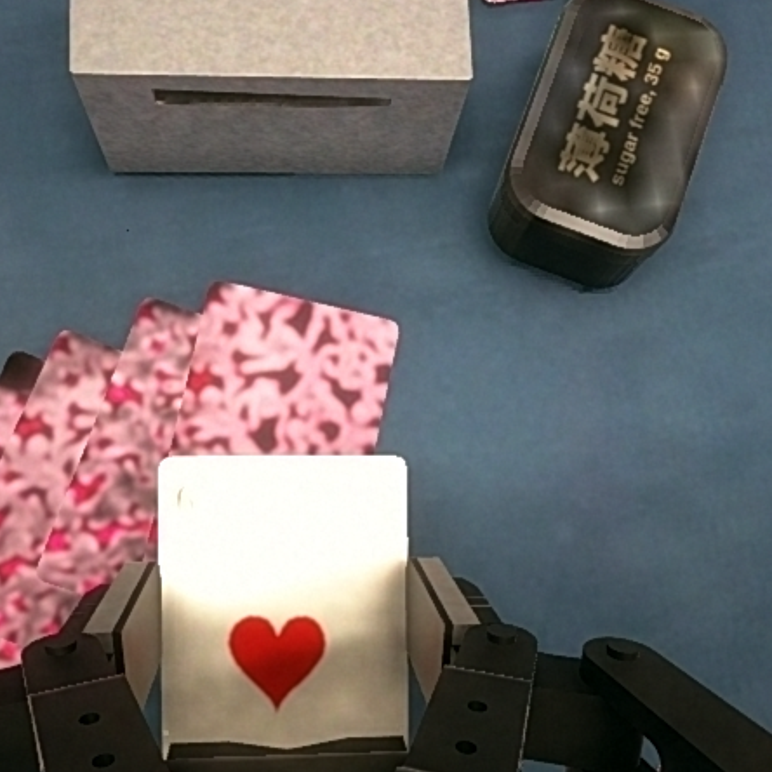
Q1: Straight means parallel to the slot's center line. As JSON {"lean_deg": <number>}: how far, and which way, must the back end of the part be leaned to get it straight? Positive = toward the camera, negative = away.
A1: {"lean_deg": 8}
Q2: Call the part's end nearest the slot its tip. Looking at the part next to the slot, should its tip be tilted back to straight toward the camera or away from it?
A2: Its tip should be tilted back away from the camera.
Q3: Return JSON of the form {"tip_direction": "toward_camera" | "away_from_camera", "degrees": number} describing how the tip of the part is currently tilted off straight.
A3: {"tip_direction": "toward_camera", "degrees": 8}
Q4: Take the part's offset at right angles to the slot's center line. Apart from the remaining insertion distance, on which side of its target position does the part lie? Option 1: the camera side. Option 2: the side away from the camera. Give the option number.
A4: 1
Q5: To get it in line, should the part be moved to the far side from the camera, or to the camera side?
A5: To the far side from the camera, 10.3 mm.
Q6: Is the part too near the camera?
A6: Yes
